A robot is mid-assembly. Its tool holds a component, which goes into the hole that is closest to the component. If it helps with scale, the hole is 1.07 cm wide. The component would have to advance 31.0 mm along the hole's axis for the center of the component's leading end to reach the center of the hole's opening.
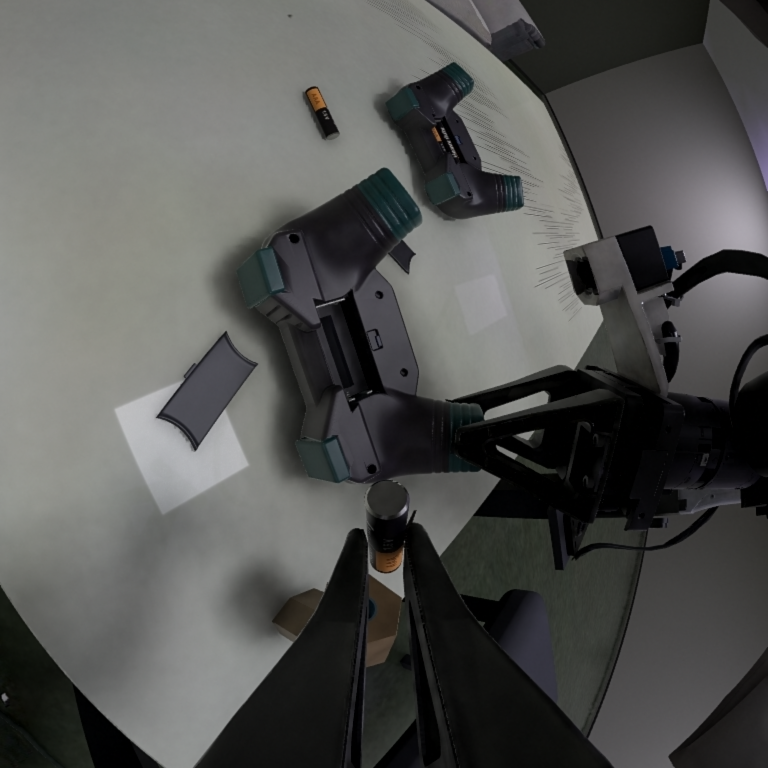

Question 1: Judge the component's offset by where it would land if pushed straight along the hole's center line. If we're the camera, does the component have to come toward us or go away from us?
toward us
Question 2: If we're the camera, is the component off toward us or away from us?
away from us
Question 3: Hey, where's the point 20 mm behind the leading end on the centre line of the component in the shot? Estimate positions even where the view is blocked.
(386, 537)
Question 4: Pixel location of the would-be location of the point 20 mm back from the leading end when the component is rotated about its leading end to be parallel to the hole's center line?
(395, 520)
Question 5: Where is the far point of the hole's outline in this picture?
(363, 596)
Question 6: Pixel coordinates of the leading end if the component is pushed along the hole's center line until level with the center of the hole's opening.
(373, 604)
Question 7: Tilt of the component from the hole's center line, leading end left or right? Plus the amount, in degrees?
4.5° right
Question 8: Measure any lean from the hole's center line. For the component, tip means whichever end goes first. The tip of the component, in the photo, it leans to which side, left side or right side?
right
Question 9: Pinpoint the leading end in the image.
(385, 560)
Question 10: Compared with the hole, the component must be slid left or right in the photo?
Left
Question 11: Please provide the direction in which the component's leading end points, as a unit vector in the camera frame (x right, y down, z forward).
[0.00, 0.69, 0.72]
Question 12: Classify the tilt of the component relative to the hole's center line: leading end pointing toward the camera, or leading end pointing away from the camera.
away
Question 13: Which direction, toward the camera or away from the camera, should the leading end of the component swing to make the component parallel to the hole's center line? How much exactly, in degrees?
17.6° toward
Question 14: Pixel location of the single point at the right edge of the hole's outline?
(374, 611)
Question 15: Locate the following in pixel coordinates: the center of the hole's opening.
(360, 608)
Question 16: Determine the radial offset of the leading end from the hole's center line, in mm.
5.4
